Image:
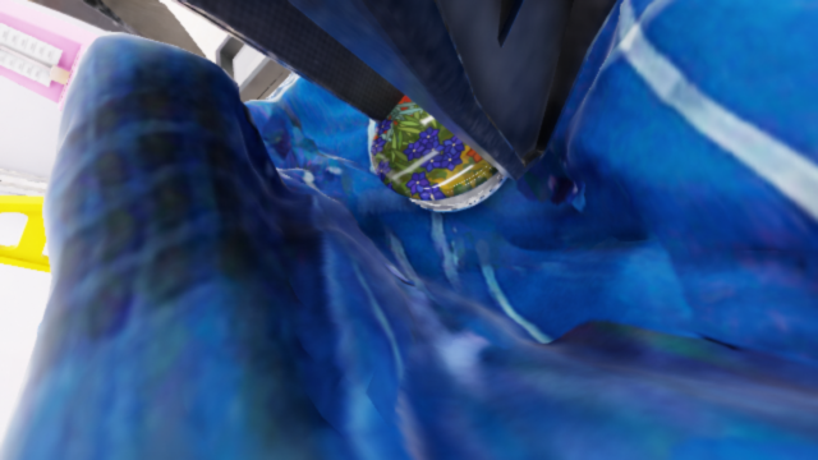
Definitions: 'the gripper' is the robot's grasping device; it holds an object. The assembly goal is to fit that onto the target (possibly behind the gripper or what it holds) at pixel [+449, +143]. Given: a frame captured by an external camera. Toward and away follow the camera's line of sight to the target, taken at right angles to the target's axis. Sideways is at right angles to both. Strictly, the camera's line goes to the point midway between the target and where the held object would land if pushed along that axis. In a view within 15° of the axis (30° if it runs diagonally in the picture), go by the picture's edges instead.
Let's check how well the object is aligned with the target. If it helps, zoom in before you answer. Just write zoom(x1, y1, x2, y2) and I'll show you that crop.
zoom(280, 20, 530, 270)
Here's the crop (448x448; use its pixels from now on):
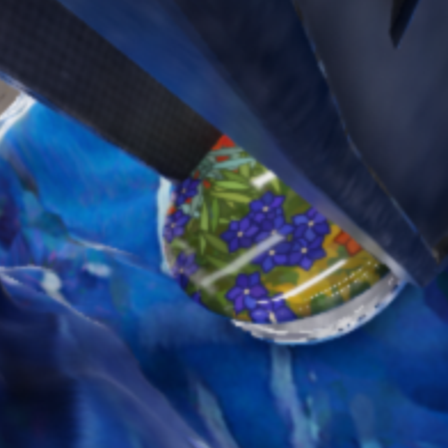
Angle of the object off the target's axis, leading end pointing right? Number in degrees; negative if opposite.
-14
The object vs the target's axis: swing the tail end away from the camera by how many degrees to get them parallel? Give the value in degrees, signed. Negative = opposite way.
-5
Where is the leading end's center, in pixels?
(289, 204)
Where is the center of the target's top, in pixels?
(302, 221)
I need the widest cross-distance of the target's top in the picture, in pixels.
262 px
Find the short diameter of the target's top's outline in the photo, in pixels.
204 px
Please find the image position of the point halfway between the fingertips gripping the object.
(257, 231)
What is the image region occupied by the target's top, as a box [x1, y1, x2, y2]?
[201, 105, 432, 341]
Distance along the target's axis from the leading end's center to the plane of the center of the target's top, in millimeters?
6 mm
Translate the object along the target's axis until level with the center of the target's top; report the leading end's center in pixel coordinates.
(306, 221)
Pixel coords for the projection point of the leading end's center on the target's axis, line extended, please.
(286, 204)
